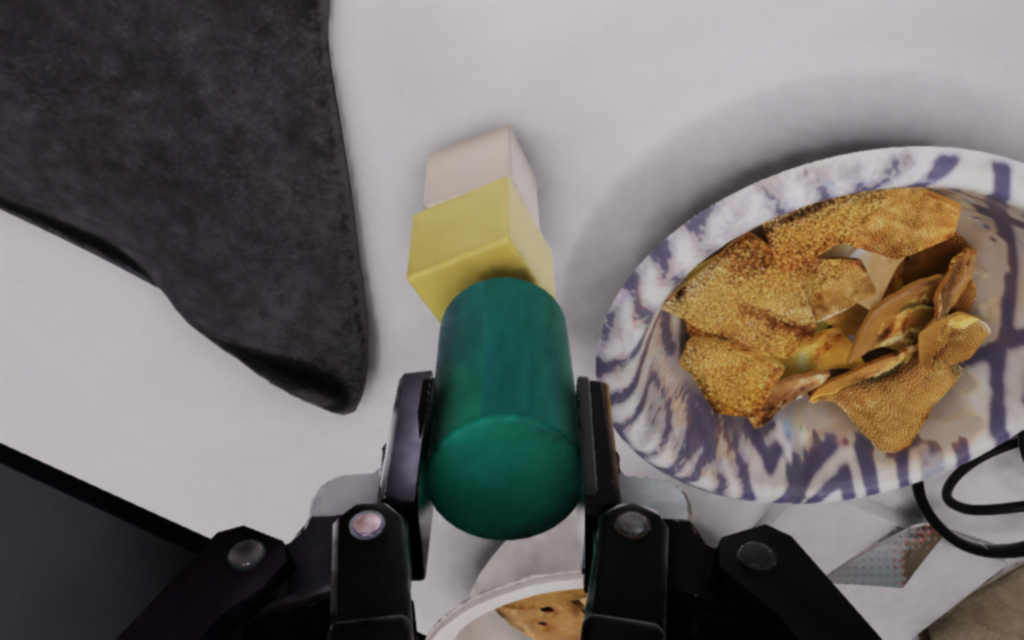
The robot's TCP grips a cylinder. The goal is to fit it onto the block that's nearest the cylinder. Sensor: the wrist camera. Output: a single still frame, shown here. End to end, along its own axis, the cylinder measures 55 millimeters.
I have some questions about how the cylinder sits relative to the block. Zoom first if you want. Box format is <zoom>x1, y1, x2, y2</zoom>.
<zoom>250, 110, 780, 640</zoom>
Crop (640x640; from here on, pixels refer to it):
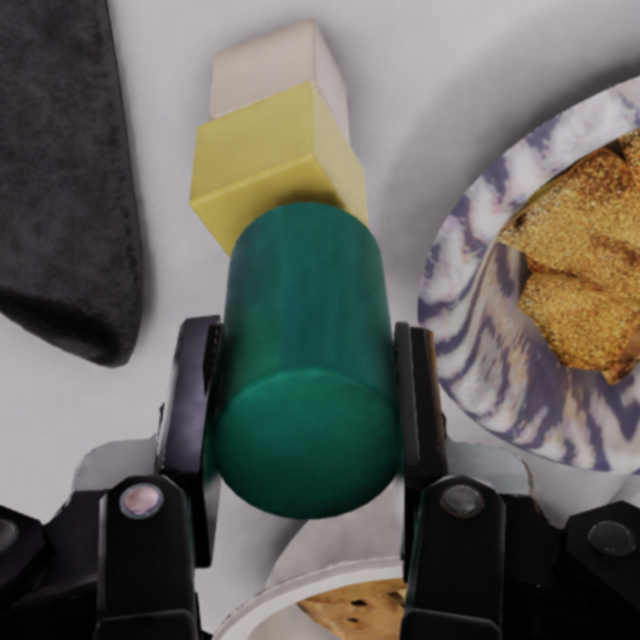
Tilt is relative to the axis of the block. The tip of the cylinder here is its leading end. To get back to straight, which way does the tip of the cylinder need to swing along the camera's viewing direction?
Toward the camera
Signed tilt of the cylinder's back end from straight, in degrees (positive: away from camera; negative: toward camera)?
-14°
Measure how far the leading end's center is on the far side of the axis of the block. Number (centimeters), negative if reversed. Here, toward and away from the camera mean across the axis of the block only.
-0.46
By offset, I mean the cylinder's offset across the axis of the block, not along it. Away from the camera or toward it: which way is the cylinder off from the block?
toward
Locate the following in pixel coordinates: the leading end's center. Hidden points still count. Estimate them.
(306, 268)
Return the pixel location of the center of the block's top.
(281, 227)
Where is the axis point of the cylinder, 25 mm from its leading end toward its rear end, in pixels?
(305, 337)
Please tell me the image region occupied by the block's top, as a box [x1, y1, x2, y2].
[186, 154, 372, 292]
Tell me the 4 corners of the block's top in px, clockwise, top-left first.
(186, 202), (313, 154), (372, 252), (252, 292)
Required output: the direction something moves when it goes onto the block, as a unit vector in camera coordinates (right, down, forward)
[0.01, -0.68, 0.73]
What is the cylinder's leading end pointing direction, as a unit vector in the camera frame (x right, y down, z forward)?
[0.00, -0.49, 0.87]
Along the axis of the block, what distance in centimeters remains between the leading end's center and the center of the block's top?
1.71 cm
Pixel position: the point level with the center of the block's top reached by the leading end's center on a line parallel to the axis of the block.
(307, 212)
